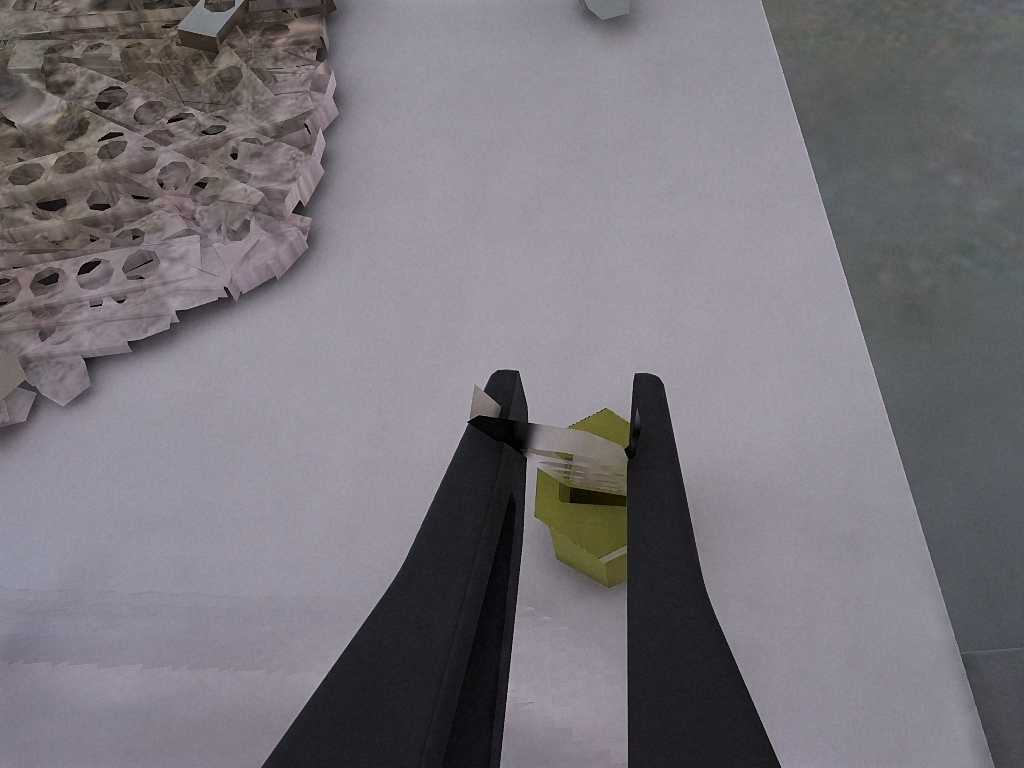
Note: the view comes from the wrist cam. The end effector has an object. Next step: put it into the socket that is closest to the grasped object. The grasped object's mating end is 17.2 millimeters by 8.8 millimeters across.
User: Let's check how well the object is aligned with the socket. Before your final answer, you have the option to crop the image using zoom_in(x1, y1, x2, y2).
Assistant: zoom_in(530, 400, 700, 570)
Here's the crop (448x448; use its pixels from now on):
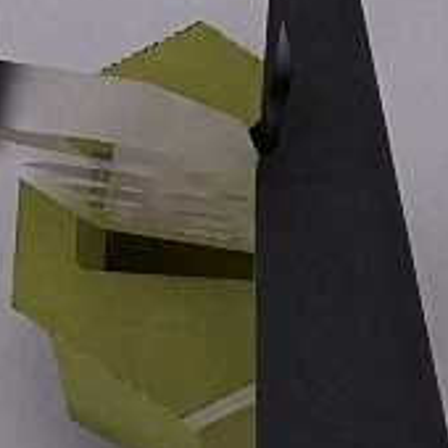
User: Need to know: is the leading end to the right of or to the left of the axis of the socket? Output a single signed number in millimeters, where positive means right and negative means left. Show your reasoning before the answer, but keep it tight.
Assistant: Leading end at x=210, y=194, socket at x=189, y=216
Gap along the axis ≈ 8.4 mm
Pushed straight in, it lands at x=215, y=205
Its miss has a component of 25.5 px right
Scale that way ≈ 12.61 px/mm
Offset = 25.5 / 12.61 = 2.0 mm
So: 2.0
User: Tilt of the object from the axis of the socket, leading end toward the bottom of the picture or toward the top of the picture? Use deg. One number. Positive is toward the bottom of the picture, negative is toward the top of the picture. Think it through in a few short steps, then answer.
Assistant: Leading end at x=210, y=194
50 mm back along its center line: x=167, y=110
If it were straight, that would be at x=175, y=102
The difference has a component of 8.1 px toward the bottom of the picture
At about 16.77 px/mm, that's 8.1 / 16.77 = 0.5 mm
Its tail end leans asin(0.5 / 50) = 1° that way, so its leading end points toward the top of the picture
So: -1
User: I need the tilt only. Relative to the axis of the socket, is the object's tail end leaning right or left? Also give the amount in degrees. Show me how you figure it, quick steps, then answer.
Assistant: Leading end at x=210, y=194
50 mm back along its center line: x=167, y=110
If it were straight, that would be at x=175, y=102
The difference has a component of 7.6 px left
At about 16.94 px/mm, that's 7.6 / 16.94 = 0.4 mm
Its tail end leans asin(0.4 / 50) = 0° that way
So: 0°
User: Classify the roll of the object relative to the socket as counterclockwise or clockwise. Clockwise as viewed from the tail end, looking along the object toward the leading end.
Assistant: Clockwise
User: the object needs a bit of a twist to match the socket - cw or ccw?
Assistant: ccw
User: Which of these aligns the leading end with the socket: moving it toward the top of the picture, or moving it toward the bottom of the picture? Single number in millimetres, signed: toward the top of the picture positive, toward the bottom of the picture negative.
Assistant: -0.9
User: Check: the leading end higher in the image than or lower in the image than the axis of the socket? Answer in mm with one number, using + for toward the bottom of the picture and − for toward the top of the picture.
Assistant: -0.9
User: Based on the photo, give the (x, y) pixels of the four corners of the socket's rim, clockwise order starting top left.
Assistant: x=81, y=150, x=306, y=163, x=299, y=284, x=73, y=269
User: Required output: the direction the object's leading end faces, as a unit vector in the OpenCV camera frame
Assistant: [0.14, 0.18, 0.97]
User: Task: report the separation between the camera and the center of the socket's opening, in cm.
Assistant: 22.4 cm
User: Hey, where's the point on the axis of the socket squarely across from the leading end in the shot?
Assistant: x=184, y=205
